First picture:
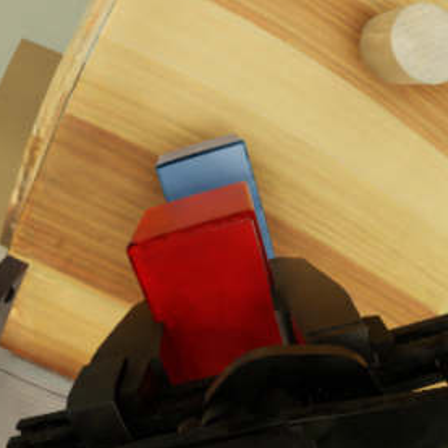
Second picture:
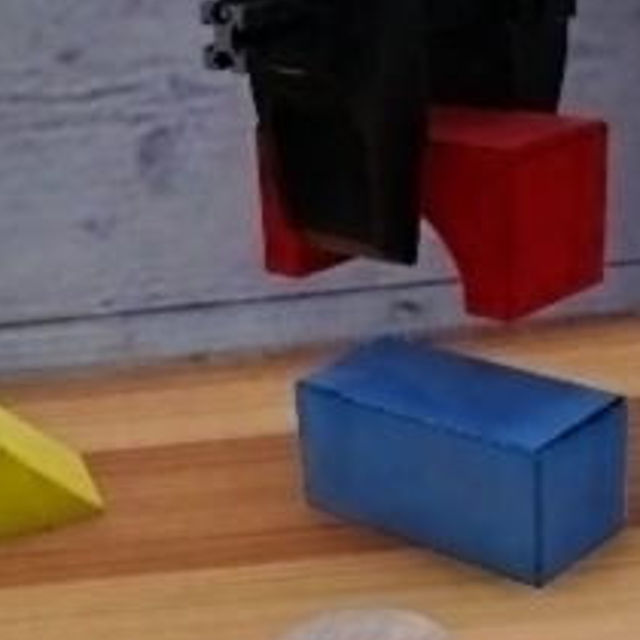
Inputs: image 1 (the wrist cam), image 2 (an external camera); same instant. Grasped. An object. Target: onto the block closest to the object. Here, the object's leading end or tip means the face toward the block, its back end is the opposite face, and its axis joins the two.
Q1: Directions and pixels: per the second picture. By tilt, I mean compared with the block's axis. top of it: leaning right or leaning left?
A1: right
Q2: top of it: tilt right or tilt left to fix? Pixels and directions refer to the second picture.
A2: left
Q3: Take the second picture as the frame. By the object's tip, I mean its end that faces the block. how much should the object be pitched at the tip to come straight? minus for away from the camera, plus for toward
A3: -4°
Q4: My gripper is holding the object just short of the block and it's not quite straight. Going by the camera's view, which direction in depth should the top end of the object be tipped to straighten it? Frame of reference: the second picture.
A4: Toward the camera
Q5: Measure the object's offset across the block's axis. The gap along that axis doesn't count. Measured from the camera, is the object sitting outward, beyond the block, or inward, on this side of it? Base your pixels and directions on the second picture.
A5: Outward
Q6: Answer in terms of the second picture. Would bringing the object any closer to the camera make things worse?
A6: No
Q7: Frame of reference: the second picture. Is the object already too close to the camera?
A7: No
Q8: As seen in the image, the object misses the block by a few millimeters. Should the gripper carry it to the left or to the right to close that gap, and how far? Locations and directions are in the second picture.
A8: To the right, 4 mm
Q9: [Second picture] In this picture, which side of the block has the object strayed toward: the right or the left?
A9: It has strayed toward the left.
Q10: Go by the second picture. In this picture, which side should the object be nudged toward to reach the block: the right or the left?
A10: It should be nudged toward the right.
